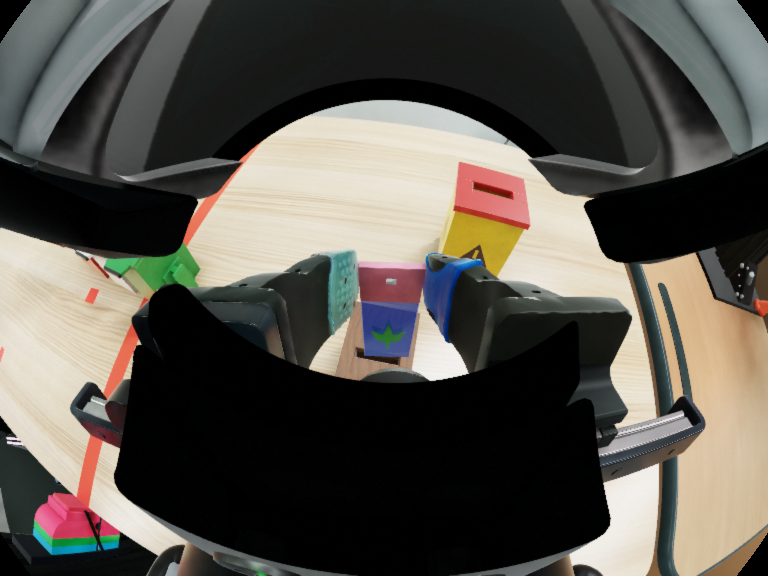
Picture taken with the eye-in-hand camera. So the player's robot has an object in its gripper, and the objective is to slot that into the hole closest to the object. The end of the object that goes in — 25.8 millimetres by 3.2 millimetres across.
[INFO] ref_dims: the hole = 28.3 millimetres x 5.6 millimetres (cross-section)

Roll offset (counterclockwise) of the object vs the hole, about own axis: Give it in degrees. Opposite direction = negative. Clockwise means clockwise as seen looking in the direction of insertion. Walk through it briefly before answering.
Across its lower end, its midline runs from [364, 353] to [408, 354]
Matched to the hole, that would run from [365, 350] to [408, 357]
So it's rolled about 9° counterclockwise
=> 9
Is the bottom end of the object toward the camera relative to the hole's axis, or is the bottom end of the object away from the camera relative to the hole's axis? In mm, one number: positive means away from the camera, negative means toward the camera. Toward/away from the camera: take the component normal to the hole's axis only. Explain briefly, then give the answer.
Lower end at [386, 354], hole at [377, 356]
Gap along the axis ≈ 15.8 mm
Pushed straight in, it lands at [385, 362]
Its miss has a component of 5.0 px toward the camera
Scale that way ≈ 1.49 px/mm
Offset = 5.0 / 1.49 = 3.4 mm
=> -3.4
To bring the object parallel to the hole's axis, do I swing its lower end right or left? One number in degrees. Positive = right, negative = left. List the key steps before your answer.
Lower end at [386, 354]
50 mm back along its center line: [389, 304]
If it were straight, that would be at [394, 314]
The difference has a component of 6.0 px left
At about 2.25 px/mm, that's 6.0 / 2.25 = 2.7 mm
Its rear end leans asin(2.7 / 50) = 3° that way, so its lower end points right
=> -3
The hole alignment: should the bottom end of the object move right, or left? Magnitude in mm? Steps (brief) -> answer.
Lower end at [386, 354], hole at [377, 356]
Gap along the axis ≈ 15.8 mm
Pushed straight in, it lands at [385, 362]
Its miss has a component of 8.9 px right
Scale that way ≈ 1.59 px/mm
Offset = 8.9 / 1.59 = 5.6 mm
=> 5.6 mm left
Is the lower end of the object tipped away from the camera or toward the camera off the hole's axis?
toward
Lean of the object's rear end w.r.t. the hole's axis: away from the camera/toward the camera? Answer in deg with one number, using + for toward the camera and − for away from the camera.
-6
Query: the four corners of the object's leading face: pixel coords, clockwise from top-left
[364, 351], [408, 352], [409, 357], [364, 355]
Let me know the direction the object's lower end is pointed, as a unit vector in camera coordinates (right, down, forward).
[-0.02, 0.62, 0.78]
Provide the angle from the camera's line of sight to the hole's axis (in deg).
20
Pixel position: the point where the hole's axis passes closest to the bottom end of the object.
[378, 347]
